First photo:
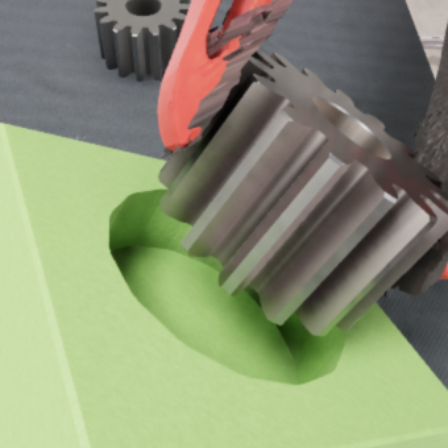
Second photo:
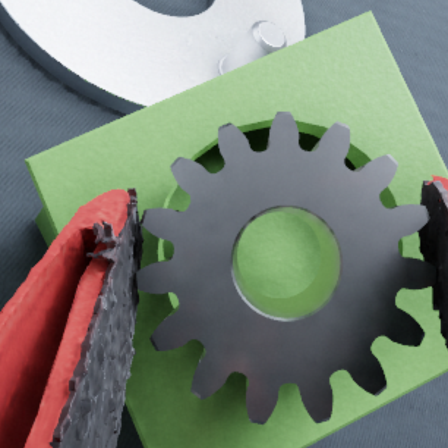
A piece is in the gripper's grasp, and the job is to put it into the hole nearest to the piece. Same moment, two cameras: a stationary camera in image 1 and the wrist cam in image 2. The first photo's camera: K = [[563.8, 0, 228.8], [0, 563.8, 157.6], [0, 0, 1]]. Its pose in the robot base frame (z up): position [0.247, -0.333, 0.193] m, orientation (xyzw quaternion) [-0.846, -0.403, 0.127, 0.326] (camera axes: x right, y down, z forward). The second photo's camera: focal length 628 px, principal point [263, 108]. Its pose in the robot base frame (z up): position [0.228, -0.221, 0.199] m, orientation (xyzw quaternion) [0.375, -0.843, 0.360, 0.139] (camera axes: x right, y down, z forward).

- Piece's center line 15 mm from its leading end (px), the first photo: [311, 175]
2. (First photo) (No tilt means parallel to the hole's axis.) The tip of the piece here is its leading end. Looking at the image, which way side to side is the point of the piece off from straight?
Left
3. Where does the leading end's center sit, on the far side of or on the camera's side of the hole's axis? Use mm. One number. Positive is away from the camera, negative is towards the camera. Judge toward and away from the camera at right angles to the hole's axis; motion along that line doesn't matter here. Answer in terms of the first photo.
2
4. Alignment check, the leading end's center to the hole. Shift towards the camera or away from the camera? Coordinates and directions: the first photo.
Towards
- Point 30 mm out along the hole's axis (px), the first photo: [322, 134]
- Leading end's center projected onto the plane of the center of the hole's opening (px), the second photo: [274, 250]
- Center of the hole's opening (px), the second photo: [282, 241]
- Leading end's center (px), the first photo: [260, 237]
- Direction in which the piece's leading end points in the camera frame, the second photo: [-0.02, 0.19, 0.98]
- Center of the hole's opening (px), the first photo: [231, 271]
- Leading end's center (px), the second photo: [279, 254]
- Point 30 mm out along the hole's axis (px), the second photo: [308, 255]
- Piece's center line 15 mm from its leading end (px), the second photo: [283, 258]
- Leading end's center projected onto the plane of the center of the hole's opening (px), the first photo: [238, 269]
